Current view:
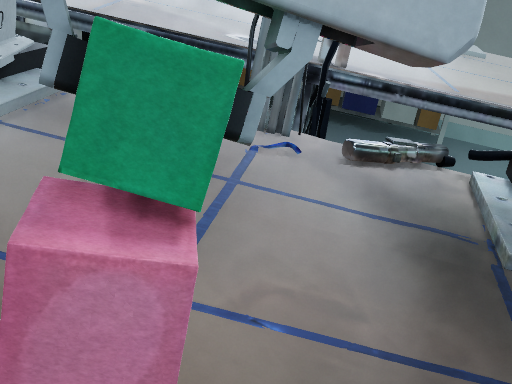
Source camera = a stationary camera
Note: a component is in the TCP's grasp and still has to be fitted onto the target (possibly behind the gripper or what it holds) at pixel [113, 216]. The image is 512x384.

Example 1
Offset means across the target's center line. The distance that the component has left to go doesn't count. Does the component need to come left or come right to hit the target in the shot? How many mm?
Left, 4.2 mm
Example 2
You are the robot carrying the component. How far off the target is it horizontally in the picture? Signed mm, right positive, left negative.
+4.2 mm
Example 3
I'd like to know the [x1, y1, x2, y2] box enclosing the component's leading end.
[57, 143, 201, 213]
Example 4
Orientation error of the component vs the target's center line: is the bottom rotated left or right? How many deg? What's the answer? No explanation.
left, 8°
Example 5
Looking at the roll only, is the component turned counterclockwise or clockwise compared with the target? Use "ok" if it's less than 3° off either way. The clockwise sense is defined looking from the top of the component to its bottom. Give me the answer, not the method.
ok
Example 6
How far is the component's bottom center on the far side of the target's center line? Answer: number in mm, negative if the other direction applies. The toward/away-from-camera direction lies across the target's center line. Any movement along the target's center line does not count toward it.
10.1
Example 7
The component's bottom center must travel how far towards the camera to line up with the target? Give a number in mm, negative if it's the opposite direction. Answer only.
10.1
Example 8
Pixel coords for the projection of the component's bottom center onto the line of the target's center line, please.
(118, 183)
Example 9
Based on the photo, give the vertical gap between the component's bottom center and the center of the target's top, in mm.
12.0 mm
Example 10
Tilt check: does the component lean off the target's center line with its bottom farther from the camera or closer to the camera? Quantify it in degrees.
closer, 7°
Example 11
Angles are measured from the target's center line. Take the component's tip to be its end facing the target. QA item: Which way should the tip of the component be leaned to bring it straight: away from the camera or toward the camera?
The tip should be leaned 7° away from the camera.
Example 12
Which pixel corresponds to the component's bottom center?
(132, 175)
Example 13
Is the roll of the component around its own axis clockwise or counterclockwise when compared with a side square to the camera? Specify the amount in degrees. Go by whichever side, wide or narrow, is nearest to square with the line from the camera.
counterclockwise, 3°
